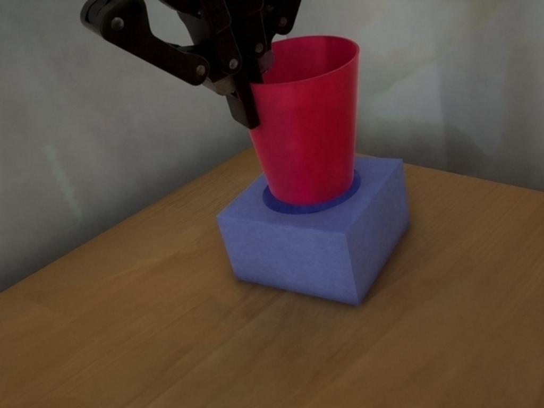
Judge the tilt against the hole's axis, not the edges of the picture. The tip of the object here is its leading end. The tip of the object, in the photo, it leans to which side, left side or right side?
left

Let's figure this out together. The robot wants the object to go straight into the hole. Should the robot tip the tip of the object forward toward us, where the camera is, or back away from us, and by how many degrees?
Forward toward us, 4 degrees.
